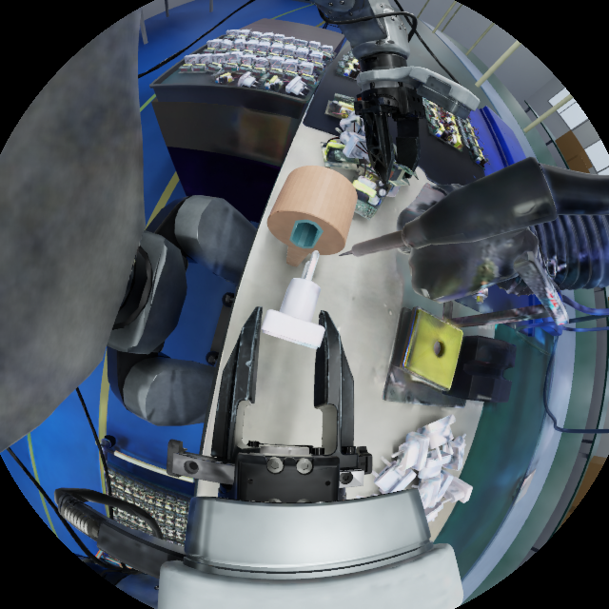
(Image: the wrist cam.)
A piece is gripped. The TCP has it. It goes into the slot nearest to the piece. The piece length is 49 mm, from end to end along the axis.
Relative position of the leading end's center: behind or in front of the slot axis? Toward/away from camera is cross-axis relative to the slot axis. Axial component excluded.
in front
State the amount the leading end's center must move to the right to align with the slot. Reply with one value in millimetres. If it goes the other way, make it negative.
-9
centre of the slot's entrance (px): (305, 235)
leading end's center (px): (312, 256)
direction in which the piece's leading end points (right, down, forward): [0.30, -0.94, 0.17]
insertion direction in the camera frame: [0.30, -0.93, 0.20]
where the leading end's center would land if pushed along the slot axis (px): (324, 222)
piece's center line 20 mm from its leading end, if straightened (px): (302, 289)
